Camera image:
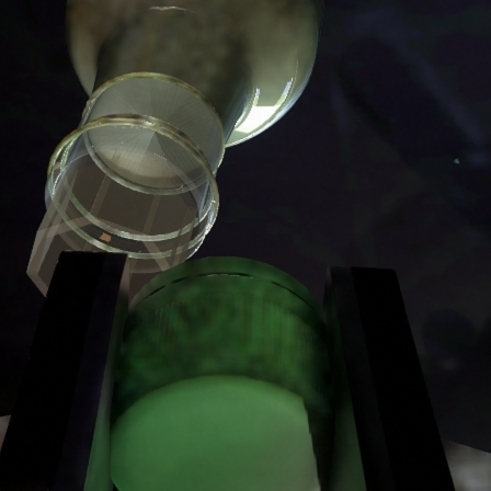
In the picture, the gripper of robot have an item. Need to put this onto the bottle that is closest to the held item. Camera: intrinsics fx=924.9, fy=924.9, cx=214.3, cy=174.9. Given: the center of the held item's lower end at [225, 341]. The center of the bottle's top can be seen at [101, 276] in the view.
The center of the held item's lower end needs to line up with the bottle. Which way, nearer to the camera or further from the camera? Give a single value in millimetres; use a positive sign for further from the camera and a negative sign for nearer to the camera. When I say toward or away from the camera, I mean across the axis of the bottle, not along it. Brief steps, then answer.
Leading end at [225, 341], bottle at [101, 276]
Gap along the axis ≈ 10.1 mm
Pushed straight on, it lands at [236, 283]
Its miss has a component of 29.4 px nearer to the camera
Scale that way ≈ 5.5 px/mm
Offset = 29.4 / 5.5 = 5.3 mm
=> +5.3

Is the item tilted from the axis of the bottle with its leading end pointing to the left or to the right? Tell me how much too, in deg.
Left, 5°

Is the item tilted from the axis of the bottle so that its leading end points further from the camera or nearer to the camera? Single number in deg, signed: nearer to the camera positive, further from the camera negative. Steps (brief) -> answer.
Leading end at [225, 341]
10 mm back along its center line: [223, 400]
If it were straight, that would be at [212, 407]
The difference has a component of 8.9 px nearer to the camera
At about 5.84 px/mm, that's 8.9 / 5.84 = 1.5 mm
Its tail end leans asin(1.5 / 10) = 9° that way, so its leading end points further from the camera
=> -9
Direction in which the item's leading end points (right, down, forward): [0.03, -0.49, 0.87]
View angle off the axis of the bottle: 46°
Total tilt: 10°
